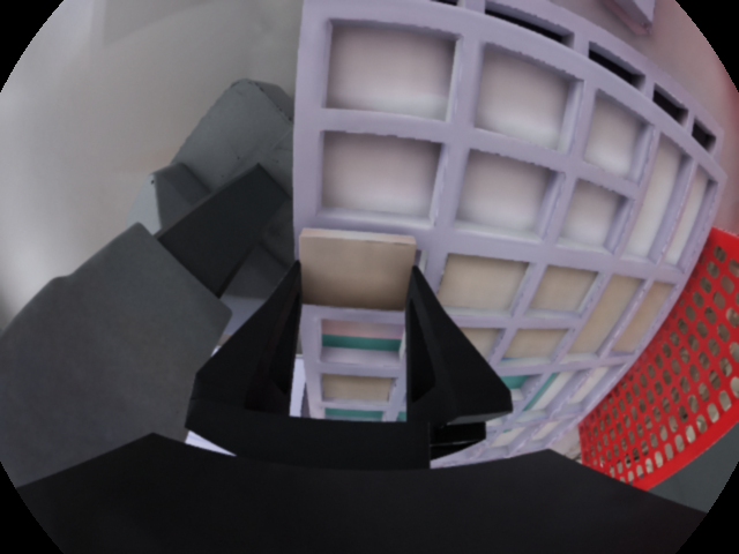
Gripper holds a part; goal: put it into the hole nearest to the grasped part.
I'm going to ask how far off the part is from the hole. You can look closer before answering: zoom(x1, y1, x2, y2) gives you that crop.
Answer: zoom(170, 180, 450, 460)
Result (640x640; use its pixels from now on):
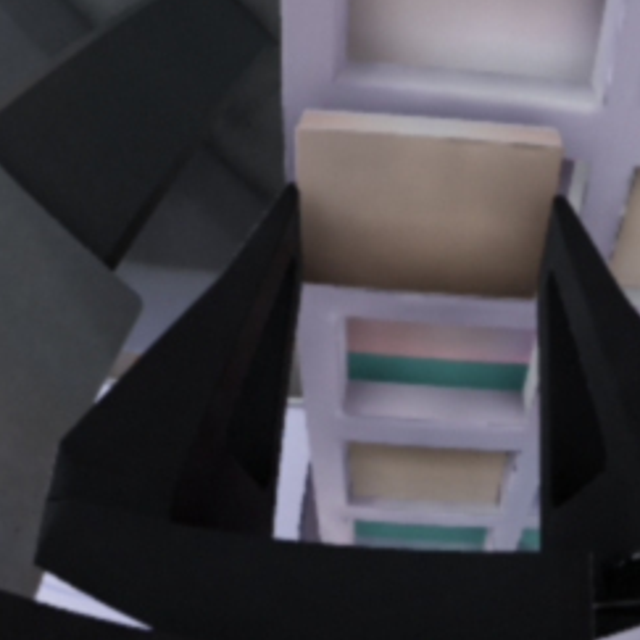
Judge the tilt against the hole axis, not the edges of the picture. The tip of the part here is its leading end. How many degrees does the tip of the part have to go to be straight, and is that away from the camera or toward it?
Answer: 3°, toward the camera
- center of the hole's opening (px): x=455, y=228
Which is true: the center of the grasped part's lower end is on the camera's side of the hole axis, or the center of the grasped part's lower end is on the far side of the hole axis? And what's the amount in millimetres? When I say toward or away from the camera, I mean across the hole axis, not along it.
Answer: 11 mm to the camera's side
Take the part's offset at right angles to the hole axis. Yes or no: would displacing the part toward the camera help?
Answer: No
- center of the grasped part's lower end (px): x=425, y=196
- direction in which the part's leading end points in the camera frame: [-0.01, -0.51, 0.86]
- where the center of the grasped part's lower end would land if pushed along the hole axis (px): x=425, y=187
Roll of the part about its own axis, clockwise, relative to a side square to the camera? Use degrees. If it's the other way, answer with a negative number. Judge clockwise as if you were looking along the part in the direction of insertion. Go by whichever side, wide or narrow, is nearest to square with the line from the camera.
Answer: 0
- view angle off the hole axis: 34°
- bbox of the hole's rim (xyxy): [333, 139, 592, 303]
